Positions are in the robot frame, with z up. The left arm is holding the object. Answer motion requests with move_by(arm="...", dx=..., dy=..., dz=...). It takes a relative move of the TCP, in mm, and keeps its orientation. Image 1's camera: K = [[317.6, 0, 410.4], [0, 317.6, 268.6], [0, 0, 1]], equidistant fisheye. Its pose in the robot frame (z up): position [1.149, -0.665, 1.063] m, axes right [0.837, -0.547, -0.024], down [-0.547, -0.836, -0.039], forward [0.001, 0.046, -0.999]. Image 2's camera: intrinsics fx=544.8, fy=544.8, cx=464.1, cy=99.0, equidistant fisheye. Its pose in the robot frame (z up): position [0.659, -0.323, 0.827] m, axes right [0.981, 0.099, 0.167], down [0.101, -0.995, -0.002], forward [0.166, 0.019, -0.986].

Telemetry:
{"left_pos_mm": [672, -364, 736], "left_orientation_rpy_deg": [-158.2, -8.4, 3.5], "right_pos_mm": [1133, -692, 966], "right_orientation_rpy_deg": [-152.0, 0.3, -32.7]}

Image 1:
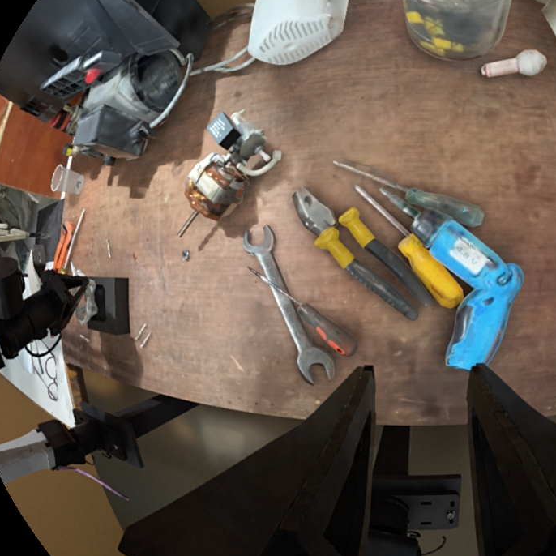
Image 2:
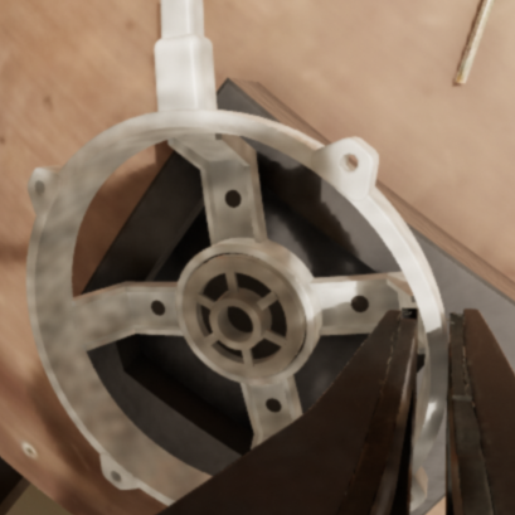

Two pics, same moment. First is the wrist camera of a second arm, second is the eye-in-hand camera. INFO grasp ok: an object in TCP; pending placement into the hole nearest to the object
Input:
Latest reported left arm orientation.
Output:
[-158.2, -8.4, 3.5]
